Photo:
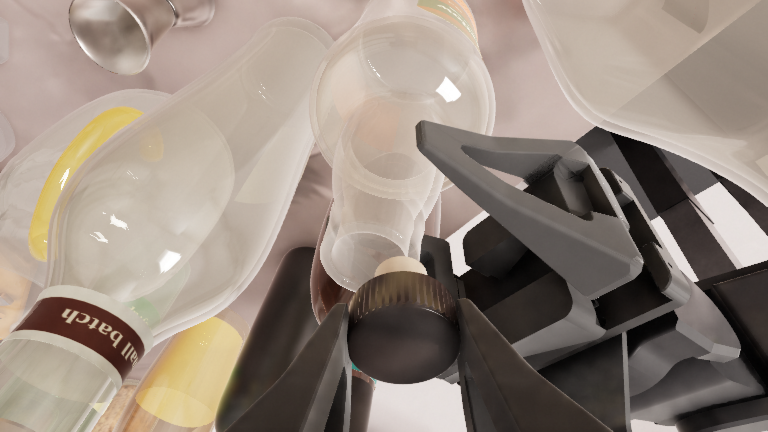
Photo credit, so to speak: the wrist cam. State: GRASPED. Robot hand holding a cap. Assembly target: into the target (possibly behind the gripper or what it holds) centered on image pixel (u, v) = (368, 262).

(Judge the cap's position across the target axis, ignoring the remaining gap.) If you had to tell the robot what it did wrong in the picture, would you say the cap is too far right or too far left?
I'd say it's too far right.
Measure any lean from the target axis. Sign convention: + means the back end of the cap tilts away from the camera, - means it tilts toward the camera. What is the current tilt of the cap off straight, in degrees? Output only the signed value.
-8
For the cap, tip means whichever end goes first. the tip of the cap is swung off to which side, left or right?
left
